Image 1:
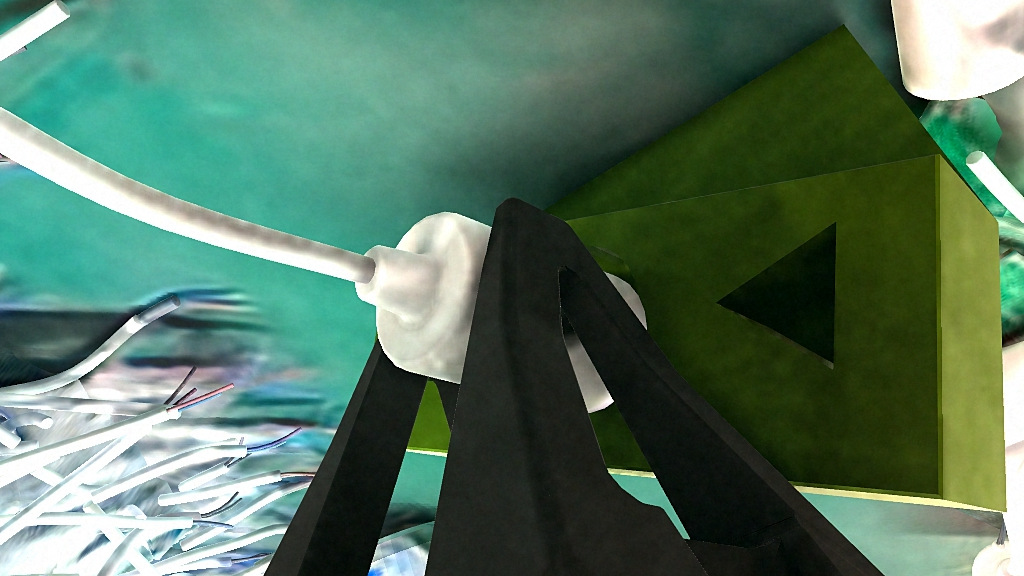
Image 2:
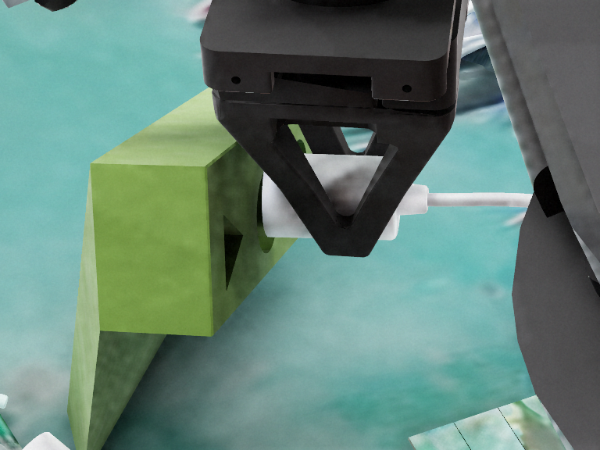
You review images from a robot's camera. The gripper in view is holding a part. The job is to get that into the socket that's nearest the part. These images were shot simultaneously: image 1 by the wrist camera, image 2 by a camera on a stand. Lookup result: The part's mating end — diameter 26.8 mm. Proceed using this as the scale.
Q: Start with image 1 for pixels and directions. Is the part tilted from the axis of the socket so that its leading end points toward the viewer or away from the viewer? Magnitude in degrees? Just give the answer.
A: toward, 5°

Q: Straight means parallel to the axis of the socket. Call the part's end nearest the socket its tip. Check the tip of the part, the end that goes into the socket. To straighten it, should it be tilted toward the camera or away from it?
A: Away from it
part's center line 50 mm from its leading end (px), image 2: [426, 199]
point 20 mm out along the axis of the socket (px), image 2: [328, 212]
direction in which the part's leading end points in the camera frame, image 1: [0.73, 0.26, 0.63]

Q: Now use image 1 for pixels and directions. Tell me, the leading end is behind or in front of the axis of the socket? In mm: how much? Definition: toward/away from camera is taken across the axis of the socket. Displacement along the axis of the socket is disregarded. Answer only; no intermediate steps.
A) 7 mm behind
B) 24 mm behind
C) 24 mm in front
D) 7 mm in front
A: D

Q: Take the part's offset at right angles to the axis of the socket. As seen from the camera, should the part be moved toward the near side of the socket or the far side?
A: far
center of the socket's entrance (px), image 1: [579, 312]

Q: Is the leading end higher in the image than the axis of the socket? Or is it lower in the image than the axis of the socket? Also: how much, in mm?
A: lower, 5 mm

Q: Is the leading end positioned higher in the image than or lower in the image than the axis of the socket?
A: lower
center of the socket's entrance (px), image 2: [267, 210]
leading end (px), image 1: [591, 342]
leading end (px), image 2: [269, 194]
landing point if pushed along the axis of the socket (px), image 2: [262, 194]
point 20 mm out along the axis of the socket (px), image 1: [511, 288]
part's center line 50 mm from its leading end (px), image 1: [370, 272]
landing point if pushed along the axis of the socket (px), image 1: [598, 345]

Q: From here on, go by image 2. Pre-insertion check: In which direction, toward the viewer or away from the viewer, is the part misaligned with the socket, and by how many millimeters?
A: Toward the viewer, 7 mm

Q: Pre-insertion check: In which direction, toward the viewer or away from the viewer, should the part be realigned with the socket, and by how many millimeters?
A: Away from the viewer, 7 mm

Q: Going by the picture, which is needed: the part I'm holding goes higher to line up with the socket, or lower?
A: lower
